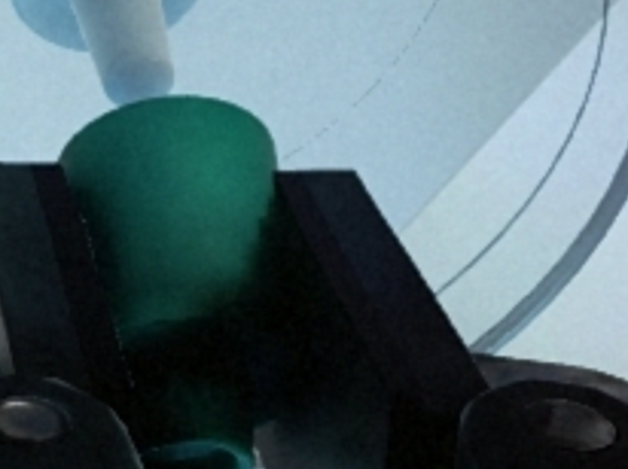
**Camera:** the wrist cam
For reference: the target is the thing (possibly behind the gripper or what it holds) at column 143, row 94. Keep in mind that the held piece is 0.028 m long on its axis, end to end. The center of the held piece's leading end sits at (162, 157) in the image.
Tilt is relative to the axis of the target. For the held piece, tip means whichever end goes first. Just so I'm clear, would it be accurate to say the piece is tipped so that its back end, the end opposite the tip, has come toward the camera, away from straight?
No
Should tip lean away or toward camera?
away
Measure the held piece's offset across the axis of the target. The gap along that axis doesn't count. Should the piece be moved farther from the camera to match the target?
Yes
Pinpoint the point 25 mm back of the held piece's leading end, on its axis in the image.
(181, 441)
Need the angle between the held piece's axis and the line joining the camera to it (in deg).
54°
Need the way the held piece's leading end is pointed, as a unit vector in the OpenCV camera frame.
[0.04, -0.77, 0.63]
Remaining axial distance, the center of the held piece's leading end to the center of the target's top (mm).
9.3 mm
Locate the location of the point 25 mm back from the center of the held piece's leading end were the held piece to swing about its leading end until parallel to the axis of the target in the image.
(234, 398)
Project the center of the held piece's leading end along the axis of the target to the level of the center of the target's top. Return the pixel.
(139, 80)
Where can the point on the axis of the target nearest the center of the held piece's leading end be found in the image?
(166, 170)
